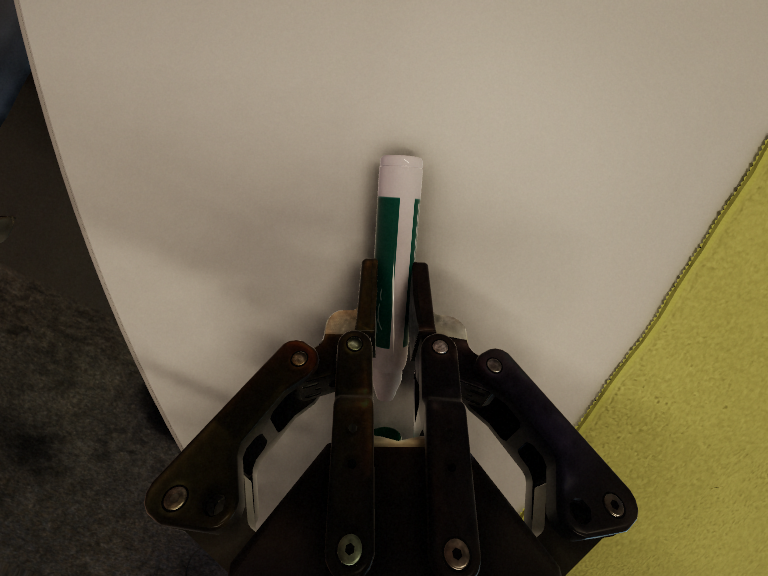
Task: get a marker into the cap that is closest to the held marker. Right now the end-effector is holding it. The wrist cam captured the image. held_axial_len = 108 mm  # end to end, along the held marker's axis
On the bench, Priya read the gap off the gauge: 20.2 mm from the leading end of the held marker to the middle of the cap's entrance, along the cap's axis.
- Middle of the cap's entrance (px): [384, 436]
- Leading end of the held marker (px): [385, 397]
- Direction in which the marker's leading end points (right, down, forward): [-0.06, 0.97, 0.24]
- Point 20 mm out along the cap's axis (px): [384, 399]
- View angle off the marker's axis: 59°
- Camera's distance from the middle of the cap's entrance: 18.8 cm
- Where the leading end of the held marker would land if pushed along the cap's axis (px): [384, 434]
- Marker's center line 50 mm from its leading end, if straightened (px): [385, 295]
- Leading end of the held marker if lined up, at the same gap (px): [384, 398]

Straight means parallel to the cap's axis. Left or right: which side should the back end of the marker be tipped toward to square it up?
Left

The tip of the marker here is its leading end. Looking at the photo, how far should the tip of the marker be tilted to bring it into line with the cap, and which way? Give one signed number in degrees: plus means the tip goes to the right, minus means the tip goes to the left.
3°

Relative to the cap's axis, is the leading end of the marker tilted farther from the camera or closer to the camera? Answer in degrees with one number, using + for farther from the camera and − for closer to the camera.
1
